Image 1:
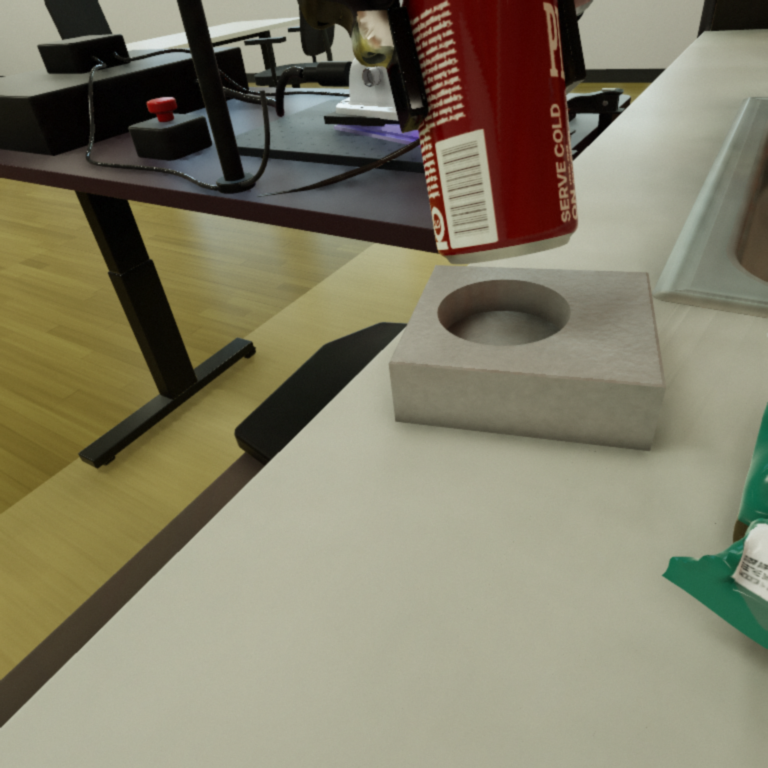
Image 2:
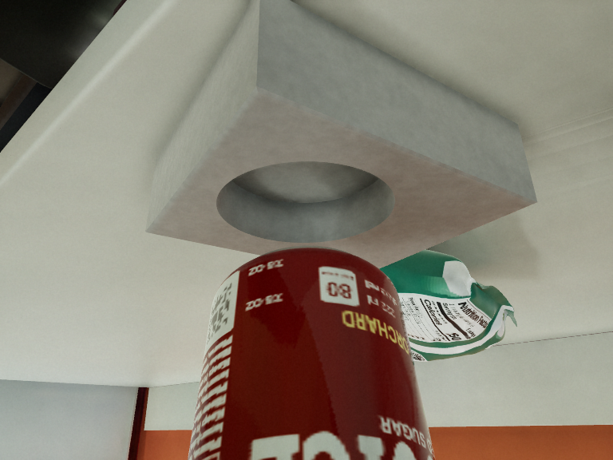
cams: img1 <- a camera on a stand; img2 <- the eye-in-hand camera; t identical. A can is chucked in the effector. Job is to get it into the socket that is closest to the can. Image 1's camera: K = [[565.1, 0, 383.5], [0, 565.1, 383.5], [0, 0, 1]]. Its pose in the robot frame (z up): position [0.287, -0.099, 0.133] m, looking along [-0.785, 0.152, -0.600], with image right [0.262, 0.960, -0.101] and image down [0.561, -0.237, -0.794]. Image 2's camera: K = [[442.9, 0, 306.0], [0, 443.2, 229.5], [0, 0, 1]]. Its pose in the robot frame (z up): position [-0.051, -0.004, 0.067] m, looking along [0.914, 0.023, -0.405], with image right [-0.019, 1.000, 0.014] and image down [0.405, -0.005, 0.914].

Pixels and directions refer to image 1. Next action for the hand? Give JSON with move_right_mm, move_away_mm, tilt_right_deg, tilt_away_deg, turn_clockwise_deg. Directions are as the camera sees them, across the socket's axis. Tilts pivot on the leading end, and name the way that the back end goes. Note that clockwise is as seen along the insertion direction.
{"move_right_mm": -1.5, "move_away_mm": 3.8, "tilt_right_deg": 9, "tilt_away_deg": -20, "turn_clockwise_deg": 0}
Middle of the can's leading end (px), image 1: (507, 253)
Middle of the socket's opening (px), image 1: (502, 309)
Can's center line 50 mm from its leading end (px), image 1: (491, 125)
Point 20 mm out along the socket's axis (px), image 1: (503, 269)
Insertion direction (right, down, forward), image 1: [0.10, 0.79, 0.60]
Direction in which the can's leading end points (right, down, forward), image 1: [0.18, 0.95, 0.26]
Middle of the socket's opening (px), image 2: (305, 209)
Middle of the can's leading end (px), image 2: (305, 297)
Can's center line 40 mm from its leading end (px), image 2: (310, 425)
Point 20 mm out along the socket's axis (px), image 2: (306, 266)
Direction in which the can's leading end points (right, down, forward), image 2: [-0.03, -0.69, 0.72]
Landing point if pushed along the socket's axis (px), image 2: (304, 214)
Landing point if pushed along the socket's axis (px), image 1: (505, 314)
